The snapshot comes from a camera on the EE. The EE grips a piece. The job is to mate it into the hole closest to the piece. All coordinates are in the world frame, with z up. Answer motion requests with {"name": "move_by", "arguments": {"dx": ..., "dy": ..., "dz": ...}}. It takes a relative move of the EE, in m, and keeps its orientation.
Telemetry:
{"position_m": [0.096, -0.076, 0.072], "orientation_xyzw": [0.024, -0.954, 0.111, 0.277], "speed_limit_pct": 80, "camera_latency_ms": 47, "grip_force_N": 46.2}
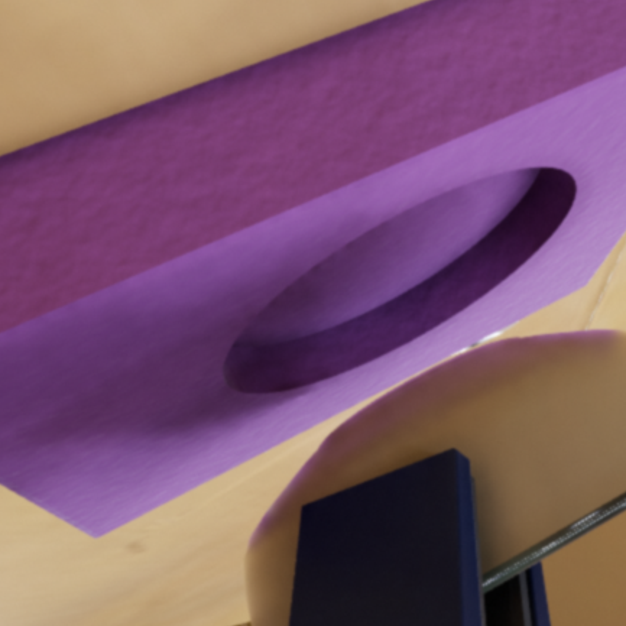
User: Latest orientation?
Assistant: [0.024, -0.954, 0.111, 0.277]

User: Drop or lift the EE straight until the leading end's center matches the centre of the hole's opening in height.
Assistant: {"name": "move_by", "arguments": {"dx": 0.000, "dy": 0.000, "dz": -0.025}}
